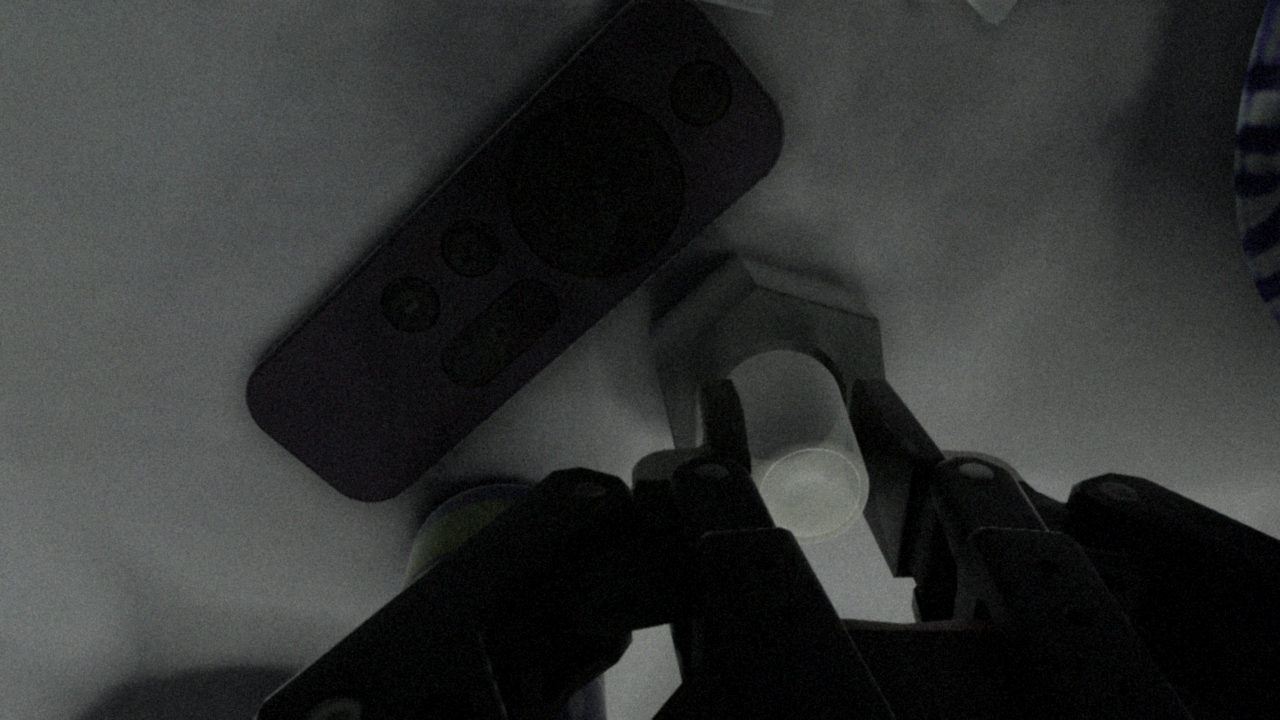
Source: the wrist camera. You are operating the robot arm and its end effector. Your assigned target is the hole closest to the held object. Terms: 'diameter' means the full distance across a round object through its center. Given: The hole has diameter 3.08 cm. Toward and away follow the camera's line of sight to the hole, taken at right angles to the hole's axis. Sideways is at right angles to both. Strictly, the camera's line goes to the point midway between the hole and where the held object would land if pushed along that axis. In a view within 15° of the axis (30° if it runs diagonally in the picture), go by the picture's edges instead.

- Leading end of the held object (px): [778, 406]
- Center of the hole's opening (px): [778, 404]
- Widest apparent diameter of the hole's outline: 139 px
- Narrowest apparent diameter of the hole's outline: 121 px
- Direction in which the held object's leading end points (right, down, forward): [0.00, -0.39, 0.92]
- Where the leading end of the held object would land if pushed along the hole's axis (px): [773, 397]
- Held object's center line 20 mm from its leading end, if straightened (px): [800, 451]
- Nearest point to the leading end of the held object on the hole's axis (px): [782, 413]

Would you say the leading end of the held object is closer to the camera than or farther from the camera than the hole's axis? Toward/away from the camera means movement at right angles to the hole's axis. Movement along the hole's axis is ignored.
Closer

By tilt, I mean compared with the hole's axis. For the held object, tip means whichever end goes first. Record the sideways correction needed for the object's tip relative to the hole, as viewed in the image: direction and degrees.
Left, 3°

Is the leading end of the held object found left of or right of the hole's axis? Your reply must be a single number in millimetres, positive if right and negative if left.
-0.2

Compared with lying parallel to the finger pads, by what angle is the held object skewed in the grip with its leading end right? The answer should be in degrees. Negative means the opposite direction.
0
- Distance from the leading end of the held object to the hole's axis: 2.1 mm
